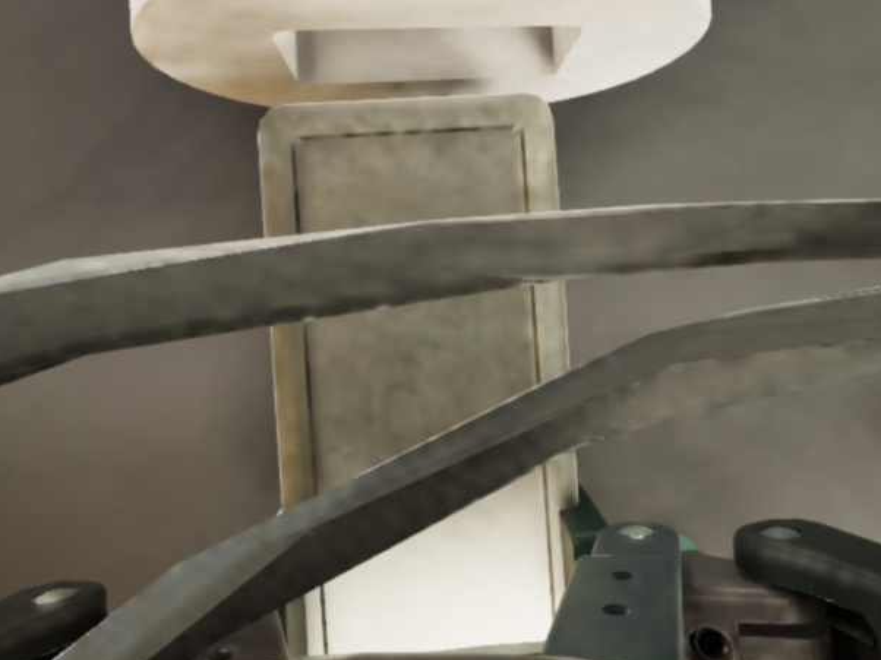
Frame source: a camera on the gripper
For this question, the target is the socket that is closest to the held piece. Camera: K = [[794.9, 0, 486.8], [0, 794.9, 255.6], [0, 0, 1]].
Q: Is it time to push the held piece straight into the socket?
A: No. Move the held piece 4.5 mm right and 5.0 mm to the near side. Then guide it straight in.
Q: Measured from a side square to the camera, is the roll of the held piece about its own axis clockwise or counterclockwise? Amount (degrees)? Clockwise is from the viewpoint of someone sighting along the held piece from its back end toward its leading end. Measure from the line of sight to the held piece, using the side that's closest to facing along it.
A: Clockwise, 0.2 degrees
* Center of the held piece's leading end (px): (407, 112)
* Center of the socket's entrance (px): (429, 56)
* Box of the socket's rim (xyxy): [267, 22, 587, 84]
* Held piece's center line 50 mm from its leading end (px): (426, 381)
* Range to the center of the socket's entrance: 14.8 cm
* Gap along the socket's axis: 8.7 mm
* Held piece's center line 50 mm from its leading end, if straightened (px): (421, 382)
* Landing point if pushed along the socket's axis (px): (405, 65)
